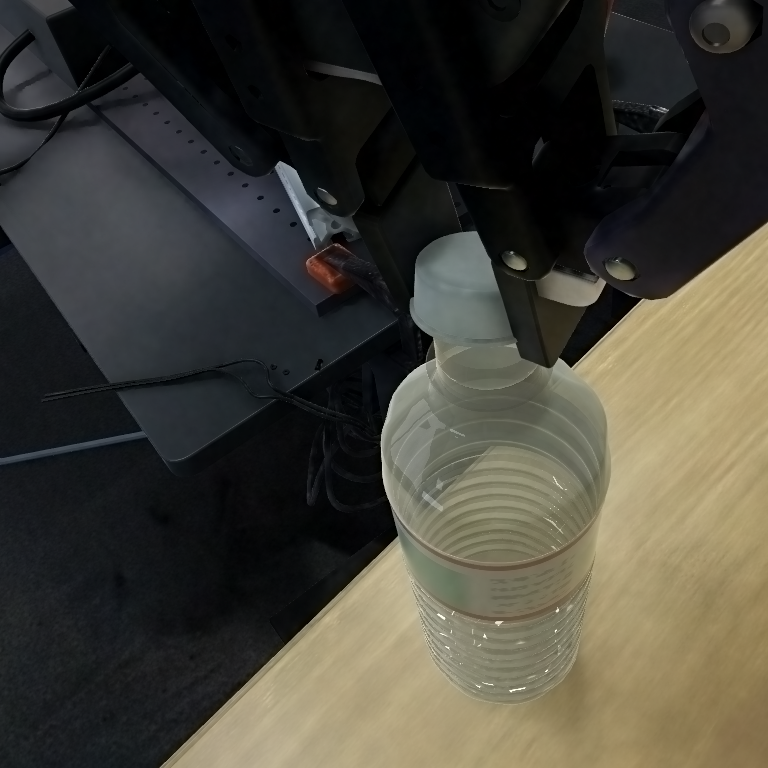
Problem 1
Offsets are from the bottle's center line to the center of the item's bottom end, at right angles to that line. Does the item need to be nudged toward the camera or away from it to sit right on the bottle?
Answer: Away from it
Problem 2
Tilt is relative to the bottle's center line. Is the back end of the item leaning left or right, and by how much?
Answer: Right, 6°
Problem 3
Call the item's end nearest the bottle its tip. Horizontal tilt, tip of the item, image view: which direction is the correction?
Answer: Right
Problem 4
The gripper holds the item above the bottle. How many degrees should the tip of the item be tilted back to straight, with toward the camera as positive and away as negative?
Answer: -12°
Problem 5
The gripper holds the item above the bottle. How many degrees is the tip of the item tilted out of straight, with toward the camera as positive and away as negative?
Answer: +12°
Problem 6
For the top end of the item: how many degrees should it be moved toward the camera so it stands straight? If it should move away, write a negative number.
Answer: +12°
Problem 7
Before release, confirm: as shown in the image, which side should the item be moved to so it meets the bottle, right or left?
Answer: Right
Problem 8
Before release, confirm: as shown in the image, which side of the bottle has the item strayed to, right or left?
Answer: Left
